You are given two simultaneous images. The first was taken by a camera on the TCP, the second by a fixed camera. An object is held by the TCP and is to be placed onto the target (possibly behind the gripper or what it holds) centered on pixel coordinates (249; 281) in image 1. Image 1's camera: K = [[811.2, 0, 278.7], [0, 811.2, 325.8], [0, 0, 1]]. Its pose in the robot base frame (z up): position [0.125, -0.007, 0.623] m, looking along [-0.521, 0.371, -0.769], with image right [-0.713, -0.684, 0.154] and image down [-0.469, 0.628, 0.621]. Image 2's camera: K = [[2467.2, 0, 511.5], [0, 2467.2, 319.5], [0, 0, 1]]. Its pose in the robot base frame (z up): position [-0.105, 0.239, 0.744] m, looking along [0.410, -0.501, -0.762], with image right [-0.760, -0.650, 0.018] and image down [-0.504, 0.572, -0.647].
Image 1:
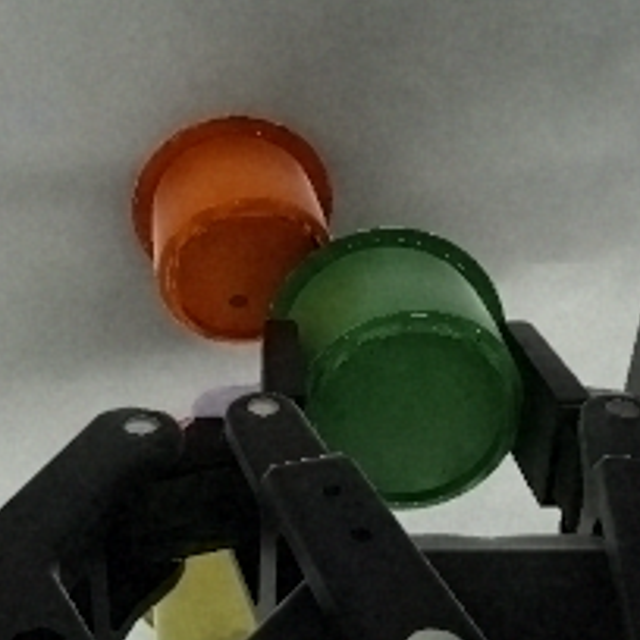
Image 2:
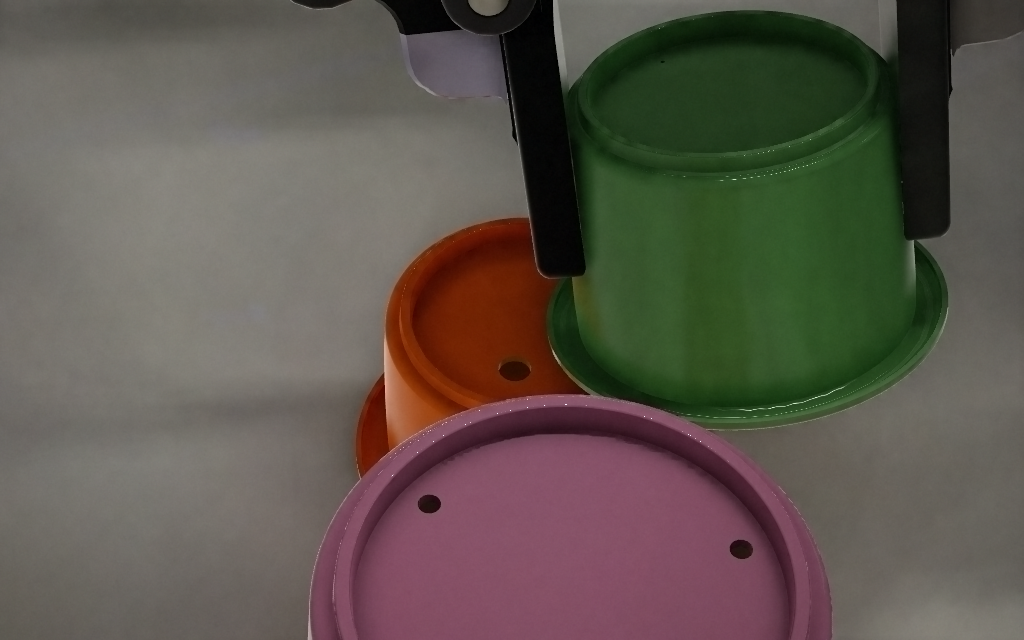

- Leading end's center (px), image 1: [383, 341]
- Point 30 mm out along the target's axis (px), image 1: [268, 369]
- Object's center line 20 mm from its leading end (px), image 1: [397, 381]
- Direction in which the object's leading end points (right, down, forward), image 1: [-0.03, -0.39, 0.92]
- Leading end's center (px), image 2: [746, 315]
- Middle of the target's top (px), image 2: [527, 309]
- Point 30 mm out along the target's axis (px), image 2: [532, 164]
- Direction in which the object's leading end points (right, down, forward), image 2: [0.12, 0.82, 0.55]
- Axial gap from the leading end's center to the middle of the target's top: 11.4 mm
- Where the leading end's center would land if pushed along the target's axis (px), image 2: [738, 367]
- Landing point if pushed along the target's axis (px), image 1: [371, 311]

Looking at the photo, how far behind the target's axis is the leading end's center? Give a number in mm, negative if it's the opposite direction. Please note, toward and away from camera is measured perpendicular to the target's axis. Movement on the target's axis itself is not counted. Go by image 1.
19.2

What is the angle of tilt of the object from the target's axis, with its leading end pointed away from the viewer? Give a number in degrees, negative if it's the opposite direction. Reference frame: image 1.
17.4

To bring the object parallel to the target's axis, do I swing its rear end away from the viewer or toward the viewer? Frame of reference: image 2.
Toward

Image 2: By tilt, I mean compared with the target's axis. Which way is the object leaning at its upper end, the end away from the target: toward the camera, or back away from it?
Back away from it

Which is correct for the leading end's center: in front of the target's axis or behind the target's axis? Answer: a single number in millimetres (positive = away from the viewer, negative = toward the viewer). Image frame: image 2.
-7.4

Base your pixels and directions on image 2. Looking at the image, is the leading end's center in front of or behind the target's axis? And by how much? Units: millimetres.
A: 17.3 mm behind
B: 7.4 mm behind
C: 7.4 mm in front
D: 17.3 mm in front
C
